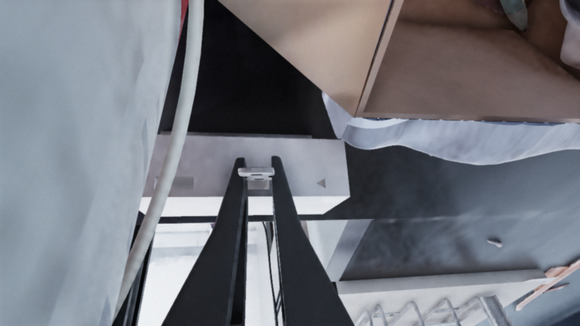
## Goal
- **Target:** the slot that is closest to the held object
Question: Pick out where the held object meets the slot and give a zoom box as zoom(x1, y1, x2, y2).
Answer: zoom(190, 90, 300, 200)
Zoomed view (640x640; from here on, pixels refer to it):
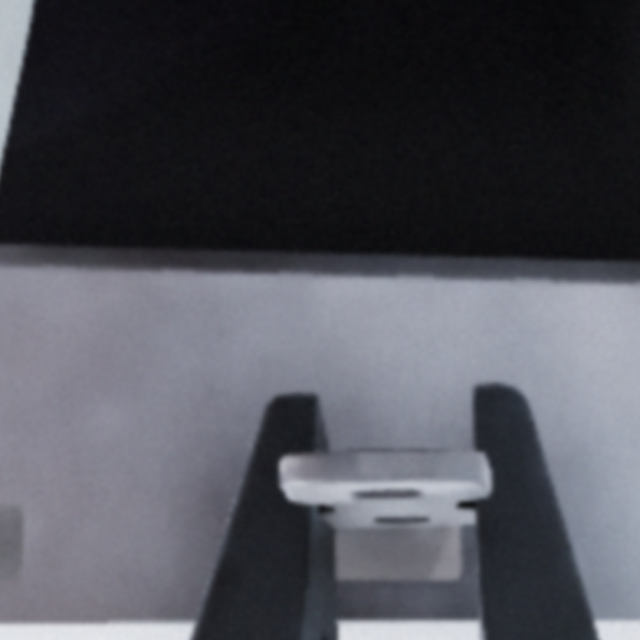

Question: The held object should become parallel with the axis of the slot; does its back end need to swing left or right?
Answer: right

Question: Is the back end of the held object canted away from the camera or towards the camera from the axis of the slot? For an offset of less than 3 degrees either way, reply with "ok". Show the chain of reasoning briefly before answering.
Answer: If it were straight, the held object would be seen about 17° from end-on
It's seen about 4° from end-on
Its back end leans 17 - 4 = 13° towards the camera, so its leading end points away from the camera
Answer: towards

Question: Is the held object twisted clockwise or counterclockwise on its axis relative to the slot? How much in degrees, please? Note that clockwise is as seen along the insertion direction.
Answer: counterclockwise, 1 degree

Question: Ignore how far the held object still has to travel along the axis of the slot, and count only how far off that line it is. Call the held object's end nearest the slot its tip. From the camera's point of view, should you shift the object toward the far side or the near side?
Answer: The near side

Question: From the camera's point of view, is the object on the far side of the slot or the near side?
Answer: The far side
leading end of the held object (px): (405, 515)
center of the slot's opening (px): (357, 543)
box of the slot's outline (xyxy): [251, 506, 461, 579]
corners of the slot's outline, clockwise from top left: (251, 506), (459, 507), (461, 579), (251, 579)
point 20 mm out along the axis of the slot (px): (376, 462)
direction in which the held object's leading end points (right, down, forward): [-0.06, 0.11, 0.99]
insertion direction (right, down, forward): [-0.18, 0.32, 0.93]
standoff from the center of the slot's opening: 4.7 mm
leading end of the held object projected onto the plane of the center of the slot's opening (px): (400, 532)
